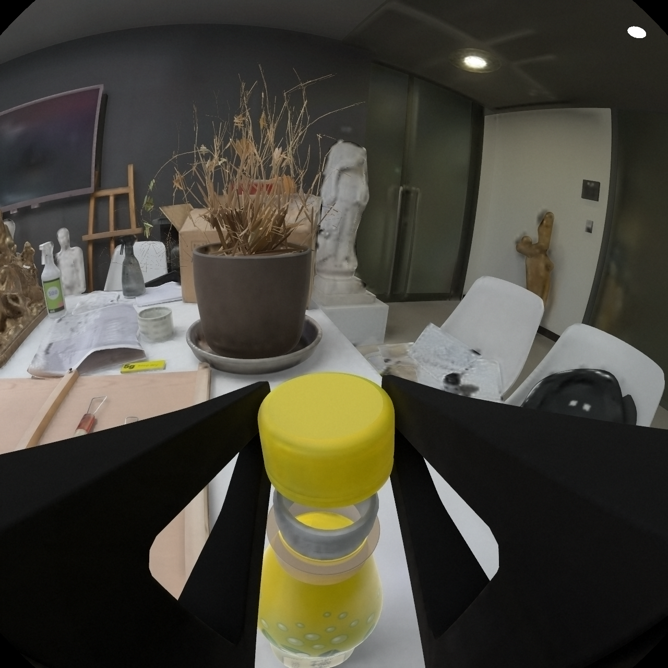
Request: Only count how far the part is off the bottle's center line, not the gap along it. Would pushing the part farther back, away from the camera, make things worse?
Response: Yes

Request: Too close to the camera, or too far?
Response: Too far.

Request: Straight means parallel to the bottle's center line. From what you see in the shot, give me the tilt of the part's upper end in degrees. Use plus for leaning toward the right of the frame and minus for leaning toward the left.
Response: -7°
